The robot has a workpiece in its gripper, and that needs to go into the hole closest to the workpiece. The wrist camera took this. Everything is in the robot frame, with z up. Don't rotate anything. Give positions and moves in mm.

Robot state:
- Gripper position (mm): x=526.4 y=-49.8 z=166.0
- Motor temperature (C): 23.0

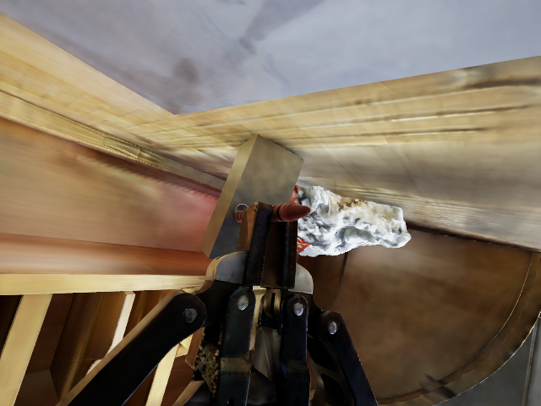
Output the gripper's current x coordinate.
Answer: 526.4

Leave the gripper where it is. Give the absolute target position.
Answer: x=526.4 y=-49.8 z=166.0

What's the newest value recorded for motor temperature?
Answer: 23.0 C
